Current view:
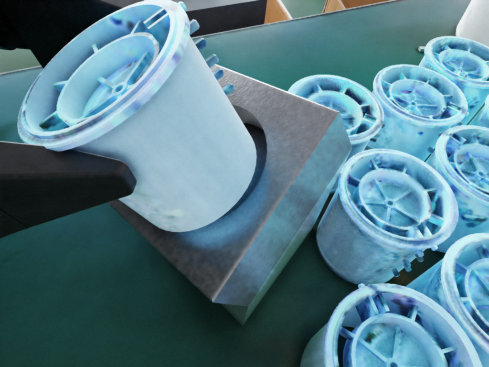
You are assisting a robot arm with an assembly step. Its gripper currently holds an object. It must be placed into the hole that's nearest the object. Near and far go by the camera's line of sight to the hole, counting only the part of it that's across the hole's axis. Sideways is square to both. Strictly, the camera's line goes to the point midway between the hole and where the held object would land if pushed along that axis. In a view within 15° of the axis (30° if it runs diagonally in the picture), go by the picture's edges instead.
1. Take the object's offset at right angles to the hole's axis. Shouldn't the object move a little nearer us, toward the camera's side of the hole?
No
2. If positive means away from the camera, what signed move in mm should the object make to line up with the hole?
+4.8 mm
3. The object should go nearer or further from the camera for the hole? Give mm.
Further, 4.8 mm.
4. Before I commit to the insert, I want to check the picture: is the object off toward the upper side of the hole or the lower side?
It's off toward the lower side in the picture.
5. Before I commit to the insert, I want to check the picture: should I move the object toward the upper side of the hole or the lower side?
Move it toward the upper side in the picture.
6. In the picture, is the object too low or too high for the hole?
It's too low in the picture.
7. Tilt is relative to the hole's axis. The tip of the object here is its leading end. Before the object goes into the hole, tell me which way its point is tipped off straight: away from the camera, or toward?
Toward
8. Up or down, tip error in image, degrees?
Down 8.7°
